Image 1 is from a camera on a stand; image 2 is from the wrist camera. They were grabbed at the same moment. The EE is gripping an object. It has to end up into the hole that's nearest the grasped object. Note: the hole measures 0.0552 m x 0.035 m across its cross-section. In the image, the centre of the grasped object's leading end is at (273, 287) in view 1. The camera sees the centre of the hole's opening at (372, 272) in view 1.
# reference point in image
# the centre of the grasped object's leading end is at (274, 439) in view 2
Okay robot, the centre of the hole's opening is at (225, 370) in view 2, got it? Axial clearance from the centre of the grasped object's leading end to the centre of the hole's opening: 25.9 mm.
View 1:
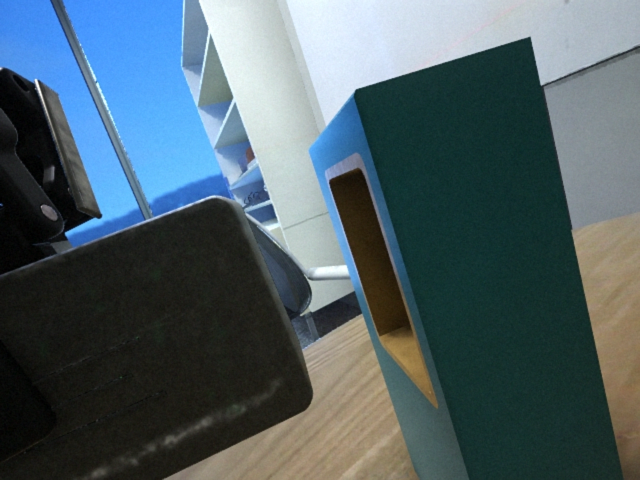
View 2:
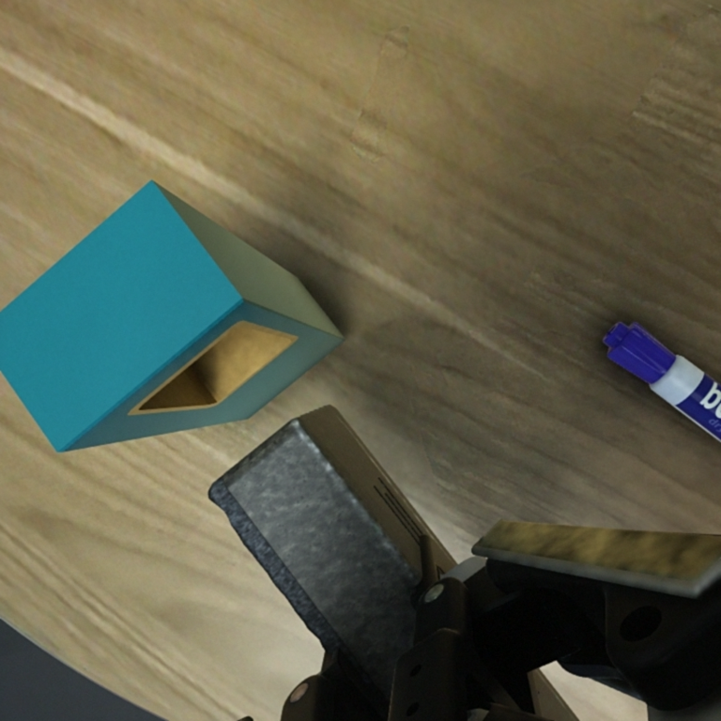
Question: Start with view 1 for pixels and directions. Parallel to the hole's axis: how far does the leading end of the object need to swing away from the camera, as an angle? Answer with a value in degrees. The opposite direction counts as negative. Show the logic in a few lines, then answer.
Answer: If it were straight, the object would be seen about 93° from end-on
It's seen about 94° from end-on
Its tail end leans 94 - 93 = 1° farther from the camera, so its leading end points closer to the camera
=> +1
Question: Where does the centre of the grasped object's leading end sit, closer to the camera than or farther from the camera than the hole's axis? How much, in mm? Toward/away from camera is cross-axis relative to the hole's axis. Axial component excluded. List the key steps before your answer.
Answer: View 1: leading end at (273, 287), hole at (372, 272)
View 2: leading end at (274, 439), hole at (225, 370)
Let g be the gap along the axis, d the offset away from view 1's camera, and s the offset downward in view 1
s ≈ -5.6 mm
In view 1 it looks 24.3 mm out along the axis: 0.97 g + 0.25 d + 0.01 s = 24.3
In view 2 it looks -0.4 mm across the axis (right is positive): -0.85 d + 0.53 s = -0.4
Solving: g = 25.9 mm, d = -3.0 mm
=> 3.0 mm closer
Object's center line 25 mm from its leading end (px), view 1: (177, 328)
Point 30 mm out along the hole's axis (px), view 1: (267, 313)
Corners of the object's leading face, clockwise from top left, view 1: (228, 193), (239, 198), (302, 347), (318, 404)
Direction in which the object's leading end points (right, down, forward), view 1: [0.92, -0.38, 0.13]
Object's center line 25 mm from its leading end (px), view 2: (329, 510)
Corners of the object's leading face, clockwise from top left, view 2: (202, 489), (294, 415), (330, 401), (260, 457)
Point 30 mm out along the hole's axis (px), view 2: (285, 451)
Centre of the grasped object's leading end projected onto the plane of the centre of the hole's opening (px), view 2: (220, 367)
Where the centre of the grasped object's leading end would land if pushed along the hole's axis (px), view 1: (367, 252)
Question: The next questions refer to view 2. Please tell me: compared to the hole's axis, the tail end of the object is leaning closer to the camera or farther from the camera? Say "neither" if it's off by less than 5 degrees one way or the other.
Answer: neither
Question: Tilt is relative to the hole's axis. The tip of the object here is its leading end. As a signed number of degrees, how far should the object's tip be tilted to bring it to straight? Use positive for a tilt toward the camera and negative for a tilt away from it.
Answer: -2°
